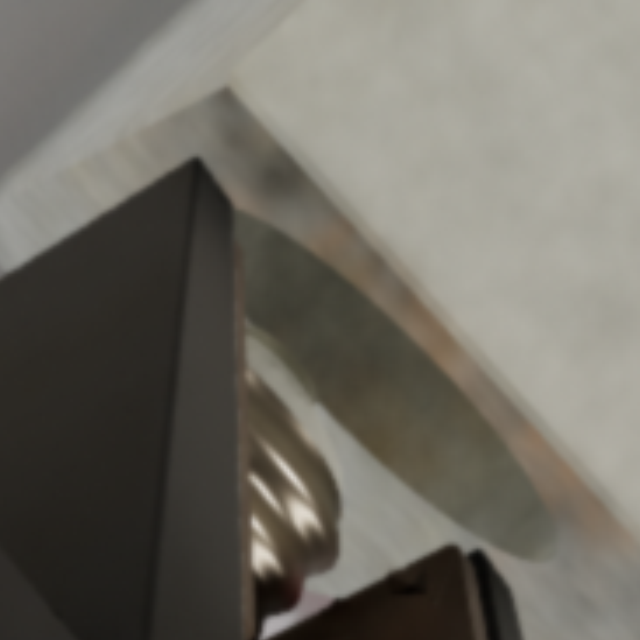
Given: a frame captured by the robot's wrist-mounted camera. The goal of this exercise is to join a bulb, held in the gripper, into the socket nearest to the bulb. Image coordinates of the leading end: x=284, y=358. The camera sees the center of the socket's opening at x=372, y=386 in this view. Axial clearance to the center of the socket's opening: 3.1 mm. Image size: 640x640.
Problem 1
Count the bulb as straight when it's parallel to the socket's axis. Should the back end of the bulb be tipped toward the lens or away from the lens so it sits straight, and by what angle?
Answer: Away from the lens, 7°
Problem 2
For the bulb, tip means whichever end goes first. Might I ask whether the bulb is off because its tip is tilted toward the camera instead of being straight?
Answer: No
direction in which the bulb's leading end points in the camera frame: [0.70, -0.68, 0.23]
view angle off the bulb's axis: 71°
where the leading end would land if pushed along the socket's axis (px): x=315, y=327
